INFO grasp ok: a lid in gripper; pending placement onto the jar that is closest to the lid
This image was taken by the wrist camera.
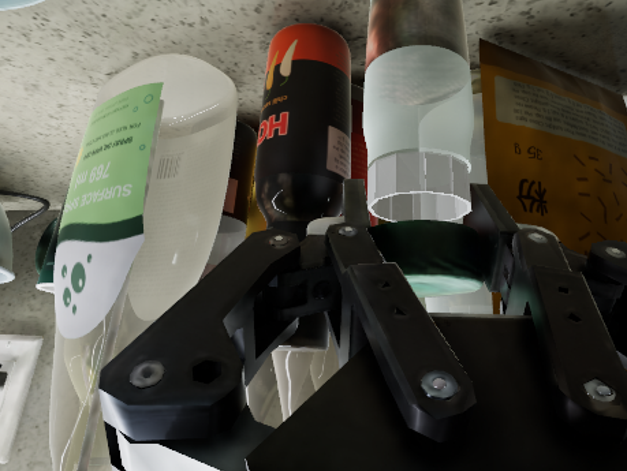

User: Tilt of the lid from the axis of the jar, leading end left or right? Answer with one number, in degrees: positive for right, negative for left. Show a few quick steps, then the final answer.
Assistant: Leading end at [417, 237]
10 mm back along its center line: [419, 266]
If it were straight, that would be at [418, 266]
The difference has a component of 0.9 px right
At about 2.99 px/mm, that's 0.9 / 2.99 = 0.3 mm
Its back end leans asin(0.3 / 10) = 2° that way, so its leading end points left
So: -2
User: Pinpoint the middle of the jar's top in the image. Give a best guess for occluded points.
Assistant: [419, 209]
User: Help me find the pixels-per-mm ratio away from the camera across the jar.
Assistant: 0.9
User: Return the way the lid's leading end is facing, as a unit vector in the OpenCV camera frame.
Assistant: [0.02, -0.90, 0.43]
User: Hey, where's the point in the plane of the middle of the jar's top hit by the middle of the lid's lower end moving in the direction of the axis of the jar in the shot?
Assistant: [417, 212]
